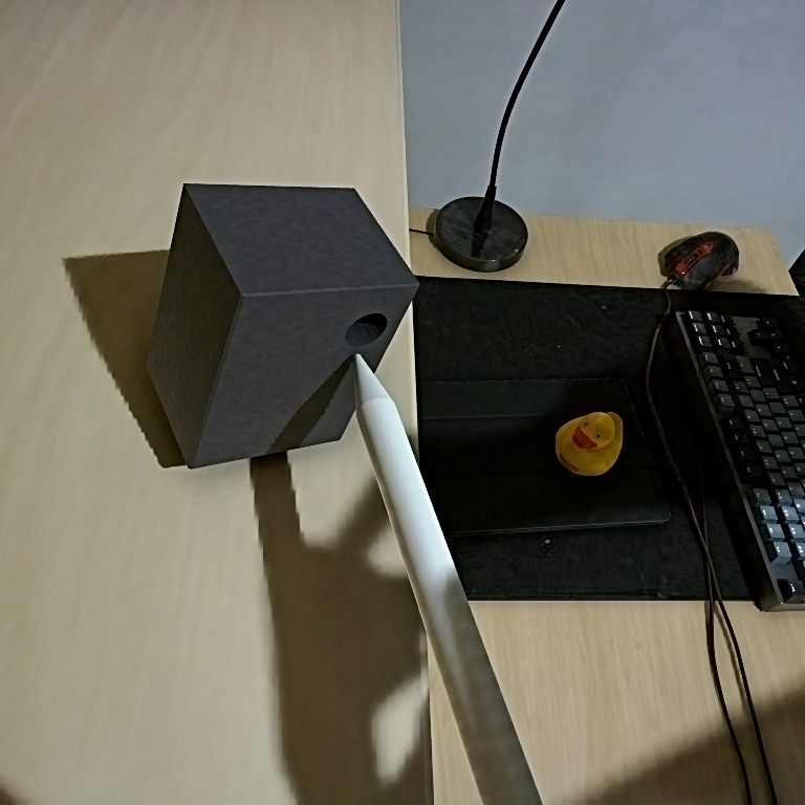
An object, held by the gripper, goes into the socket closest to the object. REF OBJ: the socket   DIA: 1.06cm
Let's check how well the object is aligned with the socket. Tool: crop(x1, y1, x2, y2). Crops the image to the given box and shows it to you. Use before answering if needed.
crop(290, 280, 450, 440)
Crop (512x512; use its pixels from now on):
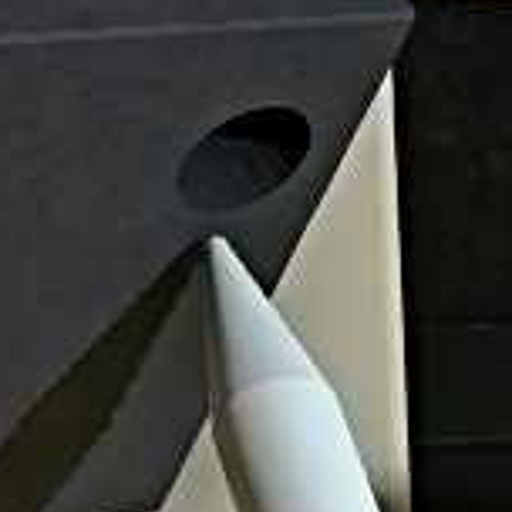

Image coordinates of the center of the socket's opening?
x=244, y=160

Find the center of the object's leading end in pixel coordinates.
x=212, y=241

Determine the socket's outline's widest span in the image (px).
151 px

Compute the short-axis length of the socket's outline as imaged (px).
84 px

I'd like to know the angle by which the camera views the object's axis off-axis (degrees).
49°

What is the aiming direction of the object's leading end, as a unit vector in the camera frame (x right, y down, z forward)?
[-0.29, -0.75, 0.59]

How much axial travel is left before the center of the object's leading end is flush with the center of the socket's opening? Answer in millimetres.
1.0 mm

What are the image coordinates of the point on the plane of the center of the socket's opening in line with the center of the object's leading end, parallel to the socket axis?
x=206, y=230

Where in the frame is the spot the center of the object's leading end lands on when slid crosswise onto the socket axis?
x=250, y=171

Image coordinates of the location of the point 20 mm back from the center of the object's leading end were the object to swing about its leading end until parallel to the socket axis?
x=338, y=453

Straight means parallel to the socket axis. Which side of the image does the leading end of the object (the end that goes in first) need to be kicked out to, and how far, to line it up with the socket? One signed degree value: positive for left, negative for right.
8°

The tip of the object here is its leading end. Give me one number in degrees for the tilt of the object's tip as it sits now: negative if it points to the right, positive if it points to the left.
-8°

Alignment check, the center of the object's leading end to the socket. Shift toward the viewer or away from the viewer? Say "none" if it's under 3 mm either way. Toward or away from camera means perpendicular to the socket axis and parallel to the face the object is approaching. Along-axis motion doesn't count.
Toward

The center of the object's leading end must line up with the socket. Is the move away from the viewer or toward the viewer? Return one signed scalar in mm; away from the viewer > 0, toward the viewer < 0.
-5.3

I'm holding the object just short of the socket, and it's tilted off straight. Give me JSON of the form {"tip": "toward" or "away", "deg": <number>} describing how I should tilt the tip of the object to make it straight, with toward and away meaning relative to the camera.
{"tip": "toward", "deg": 9}

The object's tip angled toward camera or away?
away

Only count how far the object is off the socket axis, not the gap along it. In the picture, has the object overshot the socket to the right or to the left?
It has overshot to the left.

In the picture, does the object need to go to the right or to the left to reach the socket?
It needs to go to the right.
